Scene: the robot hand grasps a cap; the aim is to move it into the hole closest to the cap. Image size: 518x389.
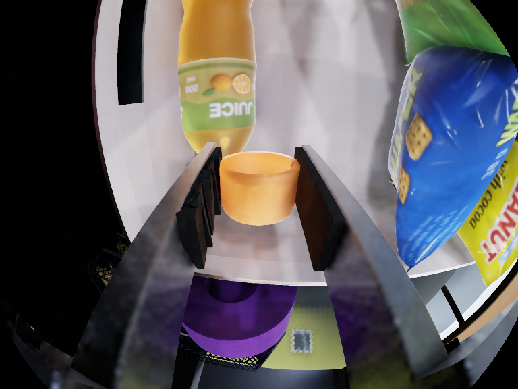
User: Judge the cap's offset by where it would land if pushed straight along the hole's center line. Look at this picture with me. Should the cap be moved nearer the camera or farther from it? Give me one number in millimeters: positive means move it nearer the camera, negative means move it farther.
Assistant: -5.2 mm

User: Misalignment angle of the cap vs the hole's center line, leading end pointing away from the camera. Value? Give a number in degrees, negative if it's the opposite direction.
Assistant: 0.9

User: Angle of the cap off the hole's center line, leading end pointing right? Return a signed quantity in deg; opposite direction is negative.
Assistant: -0.1

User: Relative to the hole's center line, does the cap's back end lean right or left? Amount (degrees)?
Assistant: 0.1 degrees right

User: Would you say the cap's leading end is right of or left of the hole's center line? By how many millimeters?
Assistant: 15.2 mm right

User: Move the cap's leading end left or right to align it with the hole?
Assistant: left
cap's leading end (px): (258, 205)
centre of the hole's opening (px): (231, 280)
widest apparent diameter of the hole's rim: 53 px
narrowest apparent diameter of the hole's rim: 40 px
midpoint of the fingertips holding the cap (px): (258, 165)
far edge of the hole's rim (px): (231, 262)
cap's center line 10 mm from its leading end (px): (258, 183)
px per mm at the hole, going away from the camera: 1.3
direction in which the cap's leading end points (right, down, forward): [-0.01, 0.89, 0.46]

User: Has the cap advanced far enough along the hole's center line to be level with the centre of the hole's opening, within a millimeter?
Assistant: no
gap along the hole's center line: 54.0 mm
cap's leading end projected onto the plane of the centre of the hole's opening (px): (257, 286)
